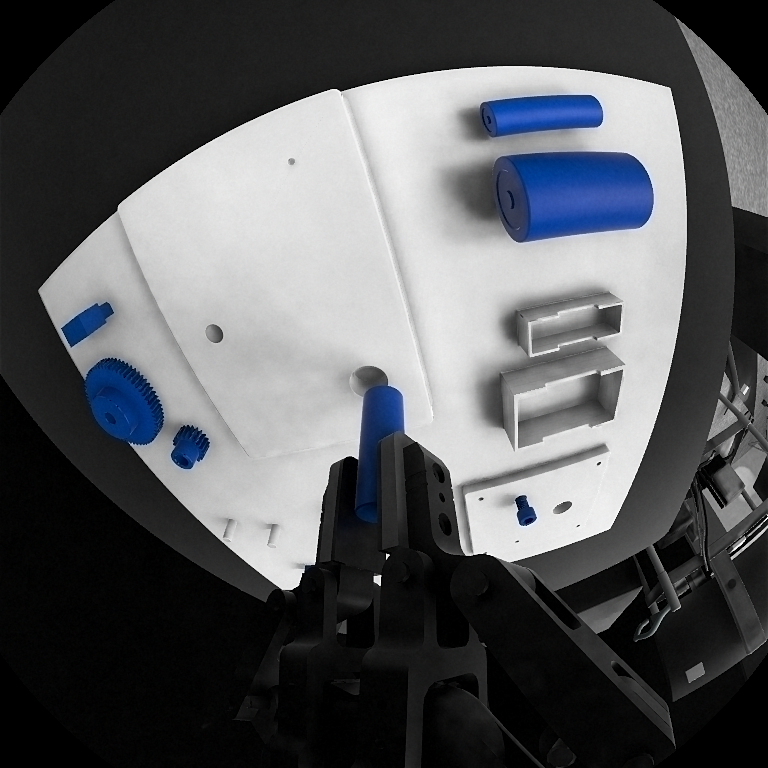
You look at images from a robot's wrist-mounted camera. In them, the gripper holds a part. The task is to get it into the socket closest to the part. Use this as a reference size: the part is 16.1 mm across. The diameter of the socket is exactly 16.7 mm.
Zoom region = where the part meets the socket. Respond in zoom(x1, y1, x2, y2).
zoom(330, 340, 460, 470)
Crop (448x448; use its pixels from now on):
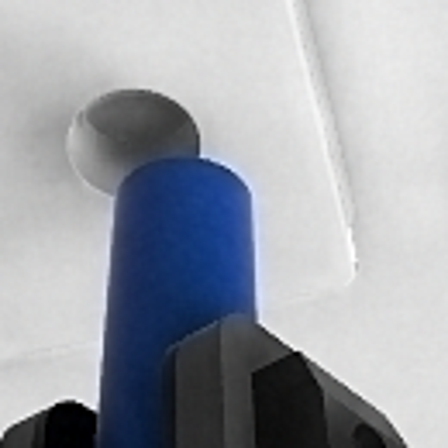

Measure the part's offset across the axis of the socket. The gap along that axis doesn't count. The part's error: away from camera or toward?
Toward the camera.

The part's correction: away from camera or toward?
Away from the camera.

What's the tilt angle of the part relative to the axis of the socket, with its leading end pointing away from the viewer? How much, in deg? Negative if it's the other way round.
-9.8

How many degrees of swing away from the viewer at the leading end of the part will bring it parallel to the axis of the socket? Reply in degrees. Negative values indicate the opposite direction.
+9.8

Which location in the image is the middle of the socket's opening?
(133,146)

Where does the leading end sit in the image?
(183,203)

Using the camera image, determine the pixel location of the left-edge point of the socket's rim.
(68,145)

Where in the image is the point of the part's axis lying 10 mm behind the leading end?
(182,269)

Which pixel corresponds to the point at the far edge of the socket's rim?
(134,200)

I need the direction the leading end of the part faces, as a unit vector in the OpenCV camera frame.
[0.01, -0.68, 0.73]

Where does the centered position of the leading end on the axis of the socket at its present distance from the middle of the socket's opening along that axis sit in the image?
(130,217)

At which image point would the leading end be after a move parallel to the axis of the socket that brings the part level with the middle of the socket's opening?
(182,133)

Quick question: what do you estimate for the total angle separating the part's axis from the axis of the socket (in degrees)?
9.9
